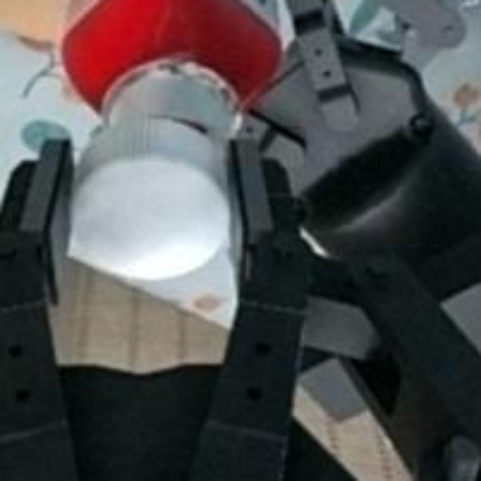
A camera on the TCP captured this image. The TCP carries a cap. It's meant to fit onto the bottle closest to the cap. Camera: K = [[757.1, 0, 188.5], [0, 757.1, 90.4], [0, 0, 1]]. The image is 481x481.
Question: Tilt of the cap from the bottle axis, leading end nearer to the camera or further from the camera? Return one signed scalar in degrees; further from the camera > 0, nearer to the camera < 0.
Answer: 9
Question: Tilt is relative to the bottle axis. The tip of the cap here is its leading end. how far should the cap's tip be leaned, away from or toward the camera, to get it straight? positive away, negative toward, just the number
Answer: -9°
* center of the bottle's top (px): [170, 159]
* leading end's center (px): [151, 181]
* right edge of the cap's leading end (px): [227, 182]
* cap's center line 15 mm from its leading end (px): [149, 218]
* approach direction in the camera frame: [-0.02, -0.64, 0.77]
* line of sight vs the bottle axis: 45°
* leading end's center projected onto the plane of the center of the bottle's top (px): [151, 160]
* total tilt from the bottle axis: 9°
